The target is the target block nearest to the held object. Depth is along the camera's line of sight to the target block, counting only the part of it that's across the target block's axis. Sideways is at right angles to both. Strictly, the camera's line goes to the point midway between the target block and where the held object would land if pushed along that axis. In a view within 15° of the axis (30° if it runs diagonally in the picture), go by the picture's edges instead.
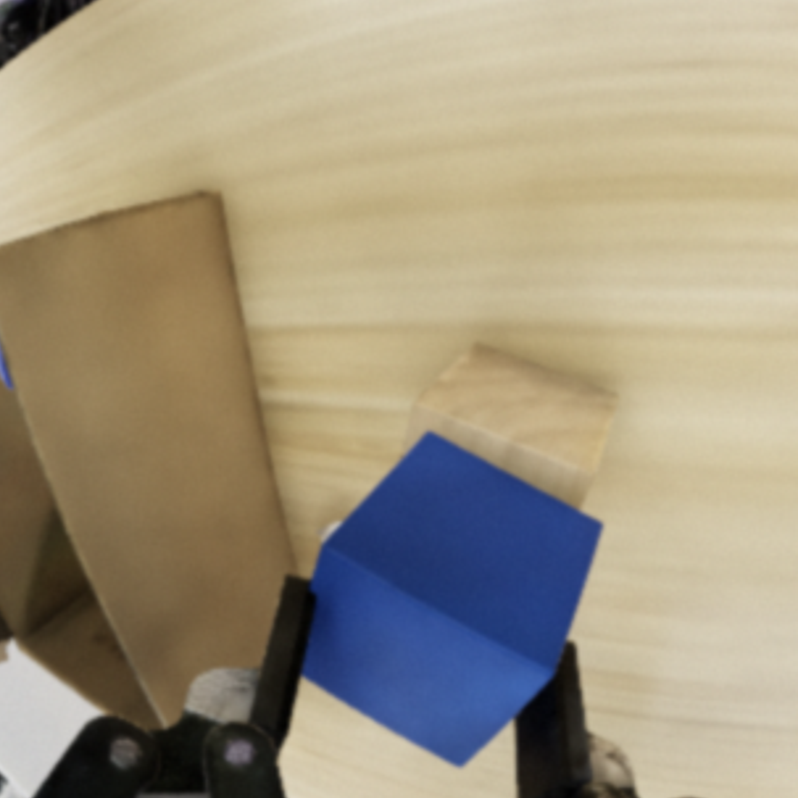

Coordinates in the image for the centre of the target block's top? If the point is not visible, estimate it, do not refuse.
(477, 512)
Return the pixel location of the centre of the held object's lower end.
(481, 541)
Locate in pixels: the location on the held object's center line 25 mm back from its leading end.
(446, 600)
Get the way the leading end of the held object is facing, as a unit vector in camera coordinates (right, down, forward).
[0.42, -0.38, 0.83]
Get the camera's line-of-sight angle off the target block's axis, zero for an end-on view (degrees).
40
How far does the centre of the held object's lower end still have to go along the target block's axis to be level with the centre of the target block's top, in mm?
4.5 mm
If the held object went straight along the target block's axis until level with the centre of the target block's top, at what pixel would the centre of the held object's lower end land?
(486, 532)
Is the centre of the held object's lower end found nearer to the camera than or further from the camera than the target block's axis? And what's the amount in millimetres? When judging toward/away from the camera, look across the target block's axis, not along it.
4.6 mm further
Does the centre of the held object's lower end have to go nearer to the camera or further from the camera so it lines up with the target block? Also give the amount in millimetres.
4.6 mm nearer
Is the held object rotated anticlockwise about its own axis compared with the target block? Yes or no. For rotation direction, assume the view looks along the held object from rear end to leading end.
No
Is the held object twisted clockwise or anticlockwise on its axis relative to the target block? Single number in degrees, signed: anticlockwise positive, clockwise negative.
-7
